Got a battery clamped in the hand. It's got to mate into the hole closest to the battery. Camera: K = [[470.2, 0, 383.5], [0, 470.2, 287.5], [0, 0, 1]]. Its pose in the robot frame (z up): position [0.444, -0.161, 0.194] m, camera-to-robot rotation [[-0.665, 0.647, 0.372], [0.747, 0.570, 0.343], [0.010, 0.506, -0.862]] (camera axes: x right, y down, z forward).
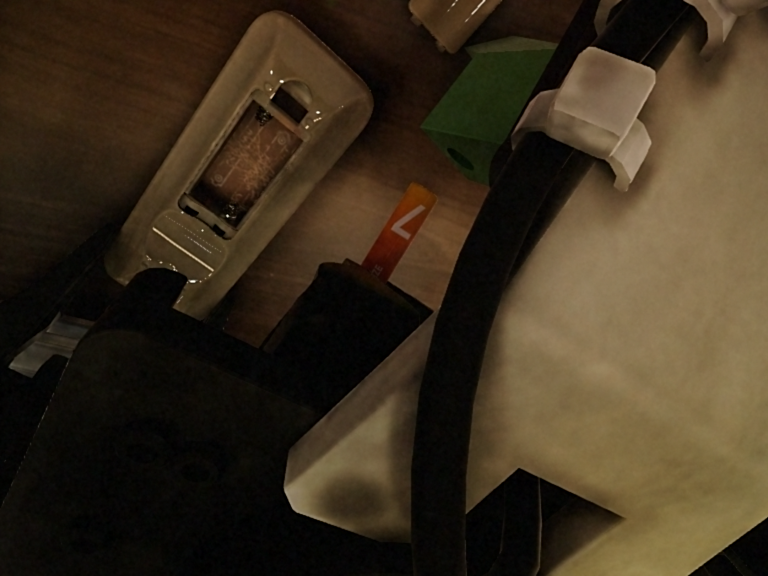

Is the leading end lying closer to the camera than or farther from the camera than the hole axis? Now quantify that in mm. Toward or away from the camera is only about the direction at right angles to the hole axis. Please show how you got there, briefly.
Leading end at (425, 190), hole at (460, 159)
Gap along the axis ≈ 14.9 mm
Pushed straight in, it lands at (454, 152)
Its miss has a component of 1.5 px closer to the camera
Scale that way ≈ 0.84 px/mm
Offset = 1.5 / 0.84 = 1.8 mm
Answer: Closer, 1.8 mm
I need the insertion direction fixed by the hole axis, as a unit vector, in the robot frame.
[-0.94, 0.00, -0.35]
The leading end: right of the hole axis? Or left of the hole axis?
Left
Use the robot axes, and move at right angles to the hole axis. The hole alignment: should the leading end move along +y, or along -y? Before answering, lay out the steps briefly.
Move right ≈ 2.6 mm, along [-0.10, 0.96, 0.28]
Move farther from the camera ≈ 1.7 mm, along [0.33, 0.30, -0.90]
y: 2.6 × 0.96 + 1.7 × 0.3 = 3.0 mm
Answer: +y
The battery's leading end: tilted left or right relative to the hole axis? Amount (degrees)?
Left, 6 degrees
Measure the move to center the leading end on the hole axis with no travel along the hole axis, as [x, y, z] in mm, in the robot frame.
[0.3, 3.0, -0.8]
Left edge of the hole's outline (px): (447, 148)
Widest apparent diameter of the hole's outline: 34 px
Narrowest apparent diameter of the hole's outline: 9 px
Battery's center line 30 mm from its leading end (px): (376, 269)
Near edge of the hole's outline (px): (463, 155)
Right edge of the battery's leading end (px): (439, 198)
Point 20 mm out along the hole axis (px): (421, 208)
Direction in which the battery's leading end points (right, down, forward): [0.53, -0.84, -0.12]
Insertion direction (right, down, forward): [0.62, -0.78, -0.05]
